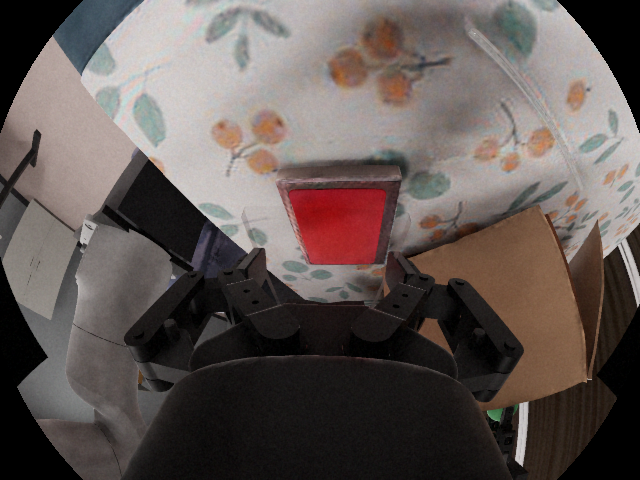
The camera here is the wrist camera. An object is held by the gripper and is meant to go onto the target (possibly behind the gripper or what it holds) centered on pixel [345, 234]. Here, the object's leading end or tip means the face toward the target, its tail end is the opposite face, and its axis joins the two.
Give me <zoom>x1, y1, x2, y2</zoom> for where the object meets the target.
<zoom>140, 60, 430, 350</zoom>
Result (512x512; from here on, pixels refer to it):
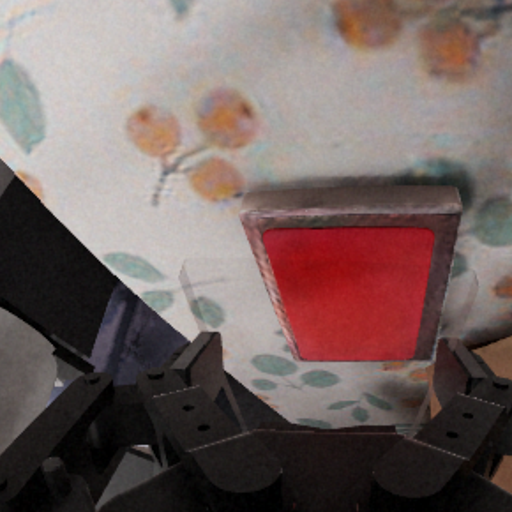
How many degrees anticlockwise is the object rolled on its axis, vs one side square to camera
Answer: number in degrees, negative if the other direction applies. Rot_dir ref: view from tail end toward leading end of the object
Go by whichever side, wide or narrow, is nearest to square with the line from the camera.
-0.7
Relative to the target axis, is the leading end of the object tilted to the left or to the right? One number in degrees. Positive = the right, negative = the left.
-1.1
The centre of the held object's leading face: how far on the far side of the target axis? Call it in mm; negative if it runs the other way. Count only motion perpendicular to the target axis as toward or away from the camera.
-15
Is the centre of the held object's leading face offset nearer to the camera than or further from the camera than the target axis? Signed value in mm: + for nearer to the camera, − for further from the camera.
15
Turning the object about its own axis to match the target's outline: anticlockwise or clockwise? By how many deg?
5.7° anticlockwise
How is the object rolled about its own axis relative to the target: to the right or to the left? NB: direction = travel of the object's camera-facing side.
right
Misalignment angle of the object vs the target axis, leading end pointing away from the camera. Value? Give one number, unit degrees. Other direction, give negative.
5.3
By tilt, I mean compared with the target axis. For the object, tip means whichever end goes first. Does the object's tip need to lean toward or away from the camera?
It needs to lean toward the camera.
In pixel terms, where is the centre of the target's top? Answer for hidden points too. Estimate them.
(363,308)
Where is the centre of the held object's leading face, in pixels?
(331,376)
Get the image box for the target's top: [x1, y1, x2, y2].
[251, 216, 469, 363]
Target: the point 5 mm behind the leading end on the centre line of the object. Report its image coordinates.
(330,388)
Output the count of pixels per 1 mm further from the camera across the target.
1.2
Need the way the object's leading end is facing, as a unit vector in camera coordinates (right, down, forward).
[0.04, -0.80, 0.60]
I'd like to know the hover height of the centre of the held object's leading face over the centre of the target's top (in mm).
41
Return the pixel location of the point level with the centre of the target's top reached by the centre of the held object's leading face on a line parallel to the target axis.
(334,289)
